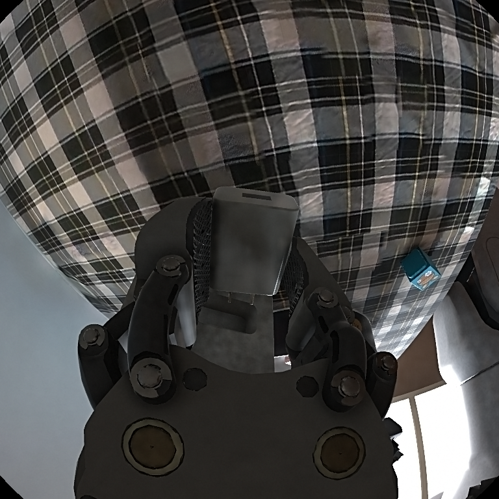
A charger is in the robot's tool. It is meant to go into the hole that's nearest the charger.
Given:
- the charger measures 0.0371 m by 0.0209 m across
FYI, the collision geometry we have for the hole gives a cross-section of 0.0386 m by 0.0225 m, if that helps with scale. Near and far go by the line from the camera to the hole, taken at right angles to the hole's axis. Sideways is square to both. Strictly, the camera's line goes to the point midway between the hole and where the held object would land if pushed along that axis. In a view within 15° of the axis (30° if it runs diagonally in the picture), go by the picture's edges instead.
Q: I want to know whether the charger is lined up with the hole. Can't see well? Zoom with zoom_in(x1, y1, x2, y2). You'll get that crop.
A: zoom_in(160, 130, 390, 360)
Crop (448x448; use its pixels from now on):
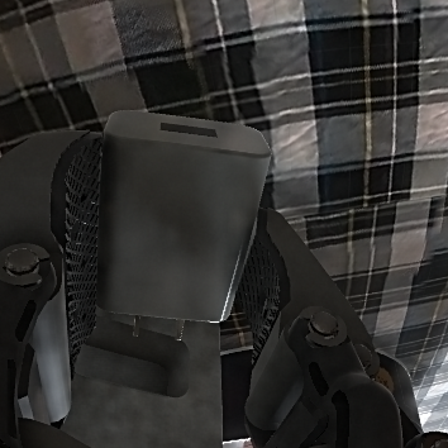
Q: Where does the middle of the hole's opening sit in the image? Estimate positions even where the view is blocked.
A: (131, 355)
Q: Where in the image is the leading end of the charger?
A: (156, 333)
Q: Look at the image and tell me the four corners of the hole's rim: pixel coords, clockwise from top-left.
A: (77, 309), (189, 340), (188, 400), (64, 371)
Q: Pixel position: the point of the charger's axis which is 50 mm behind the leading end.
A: (180, 183)
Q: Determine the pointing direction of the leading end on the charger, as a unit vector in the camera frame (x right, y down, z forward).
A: [-0.13, 0.84, 0.52]
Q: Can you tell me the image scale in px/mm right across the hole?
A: 3.3
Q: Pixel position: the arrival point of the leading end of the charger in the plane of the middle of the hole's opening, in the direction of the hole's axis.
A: (146, 348)
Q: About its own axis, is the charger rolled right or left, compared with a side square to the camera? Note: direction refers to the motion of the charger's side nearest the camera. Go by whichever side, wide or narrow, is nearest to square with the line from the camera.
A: right
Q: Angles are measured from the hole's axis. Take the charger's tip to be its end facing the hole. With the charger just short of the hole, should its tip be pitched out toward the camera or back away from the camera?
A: Back away from the camera
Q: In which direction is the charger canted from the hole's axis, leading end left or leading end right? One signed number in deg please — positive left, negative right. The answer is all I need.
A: -18
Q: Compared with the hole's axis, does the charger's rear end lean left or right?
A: left
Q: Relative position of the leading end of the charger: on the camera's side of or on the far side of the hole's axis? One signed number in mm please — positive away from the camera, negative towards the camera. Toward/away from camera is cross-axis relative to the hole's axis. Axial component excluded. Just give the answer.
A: 6
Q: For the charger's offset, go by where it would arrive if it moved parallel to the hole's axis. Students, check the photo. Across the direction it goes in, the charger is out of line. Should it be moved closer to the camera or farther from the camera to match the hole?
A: Closer
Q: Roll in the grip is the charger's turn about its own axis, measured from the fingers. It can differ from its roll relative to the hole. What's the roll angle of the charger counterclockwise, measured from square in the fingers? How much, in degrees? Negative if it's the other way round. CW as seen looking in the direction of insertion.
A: 1
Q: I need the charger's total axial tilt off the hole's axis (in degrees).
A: 19°
